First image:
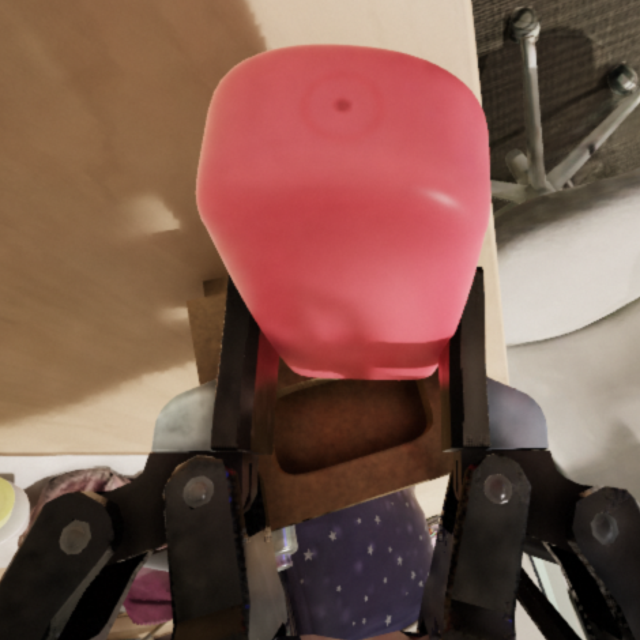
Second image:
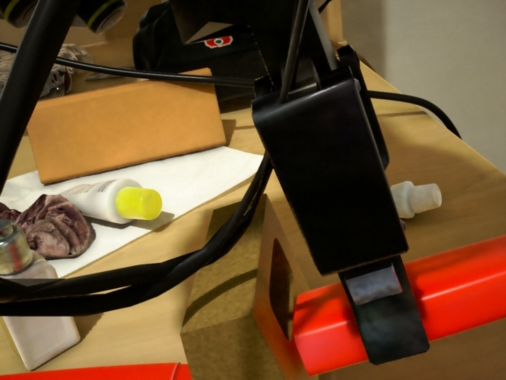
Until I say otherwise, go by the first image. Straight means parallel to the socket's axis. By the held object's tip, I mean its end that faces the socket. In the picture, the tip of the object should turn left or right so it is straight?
left
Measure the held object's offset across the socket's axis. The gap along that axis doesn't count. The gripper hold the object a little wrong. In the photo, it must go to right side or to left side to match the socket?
Left side
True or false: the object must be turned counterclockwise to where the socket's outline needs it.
True
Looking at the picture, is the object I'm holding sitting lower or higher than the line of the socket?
higher
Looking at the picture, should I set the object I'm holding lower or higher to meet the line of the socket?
lower
